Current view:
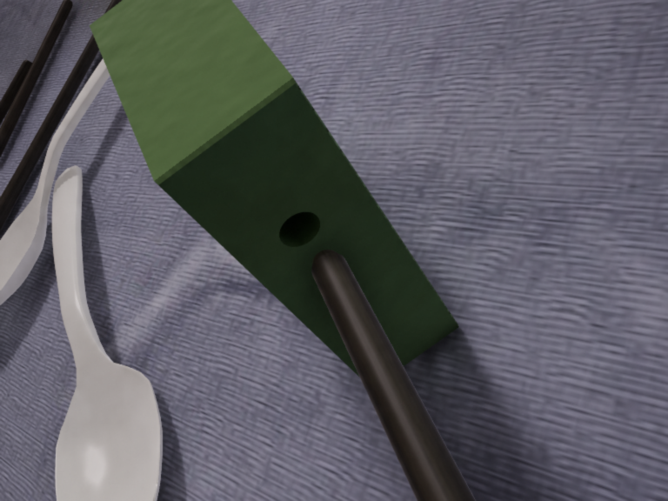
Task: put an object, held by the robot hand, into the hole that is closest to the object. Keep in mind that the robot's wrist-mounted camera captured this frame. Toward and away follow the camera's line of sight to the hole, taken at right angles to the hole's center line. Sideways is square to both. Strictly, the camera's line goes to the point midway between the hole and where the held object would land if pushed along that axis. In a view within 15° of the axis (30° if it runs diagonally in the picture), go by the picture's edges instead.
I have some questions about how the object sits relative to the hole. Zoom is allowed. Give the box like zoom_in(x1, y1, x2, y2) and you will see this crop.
zoom_in(180, 140, 470, 430)
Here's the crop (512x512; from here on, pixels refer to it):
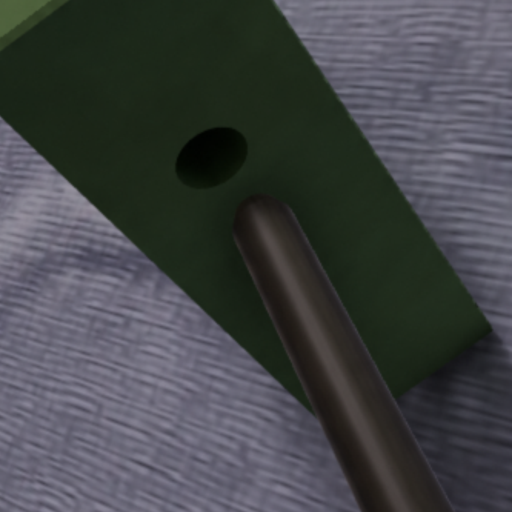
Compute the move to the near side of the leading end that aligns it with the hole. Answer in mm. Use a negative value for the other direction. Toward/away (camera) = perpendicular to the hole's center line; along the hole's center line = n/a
-2.5
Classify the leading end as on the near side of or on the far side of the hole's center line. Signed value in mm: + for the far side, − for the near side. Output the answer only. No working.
-2.5
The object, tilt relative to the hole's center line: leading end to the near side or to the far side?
Far side
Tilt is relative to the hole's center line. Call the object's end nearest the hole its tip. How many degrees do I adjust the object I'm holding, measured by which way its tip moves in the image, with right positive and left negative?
-4°
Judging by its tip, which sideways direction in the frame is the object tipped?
Right
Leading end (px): (255, 210)
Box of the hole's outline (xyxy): [175, 127, 247, 189]
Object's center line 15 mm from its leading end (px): (335, 368)
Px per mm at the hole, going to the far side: 9.2
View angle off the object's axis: 47°
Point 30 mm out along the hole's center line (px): (397, 460)
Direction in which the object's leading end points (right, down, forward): [-0.34, -0.64, 0.69]
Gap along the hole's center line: 9.1 mm
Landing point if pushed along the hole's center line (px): (207, 133)
